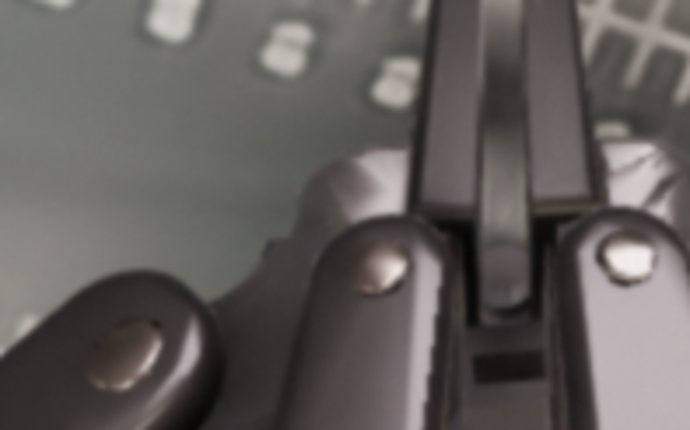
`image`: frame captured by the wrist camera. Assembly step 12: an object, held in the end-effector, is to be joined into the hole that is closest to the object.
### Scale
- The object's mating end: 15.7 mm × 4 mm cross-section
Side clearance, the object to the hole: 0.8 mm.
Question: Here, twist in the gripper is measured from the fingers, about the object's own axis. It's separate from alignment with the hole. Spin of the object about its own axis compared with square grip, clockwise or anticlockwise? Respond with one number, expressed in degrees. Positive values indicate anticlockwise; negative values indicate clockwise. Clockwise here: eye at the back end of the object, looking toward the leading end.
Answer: -1
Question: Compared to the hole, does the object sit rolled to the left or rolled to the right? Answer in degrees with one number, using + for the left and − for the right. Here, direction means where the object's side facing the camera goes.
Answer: -1
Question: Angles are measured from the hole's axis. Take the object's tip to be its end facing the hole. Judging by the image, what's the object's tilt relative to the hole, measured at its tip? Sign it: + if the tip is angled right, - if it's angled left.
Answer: -4°
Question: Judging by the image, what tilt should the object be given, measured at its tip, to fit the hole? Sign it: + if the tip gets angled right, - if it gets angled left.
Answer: 4°
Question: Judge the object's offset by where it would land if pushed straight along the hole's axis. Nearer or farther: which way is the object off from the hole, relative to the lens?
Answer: Farther
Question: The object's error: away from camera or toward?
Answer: Away from the camera.
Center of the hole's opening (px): [531, 365]
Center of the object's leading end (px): [502, 316]
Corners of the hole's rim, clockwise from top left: [471, 355], [590, 345], [593, 375], [468, 385]
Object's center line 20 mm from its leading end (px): [502, 196]
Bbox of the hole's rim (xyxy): [468, 345, 593, 385]
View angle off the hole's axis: 49°
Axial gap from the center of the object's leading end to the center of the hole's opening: 1.8 mm
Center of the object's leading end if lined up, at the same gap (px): [530, 354]
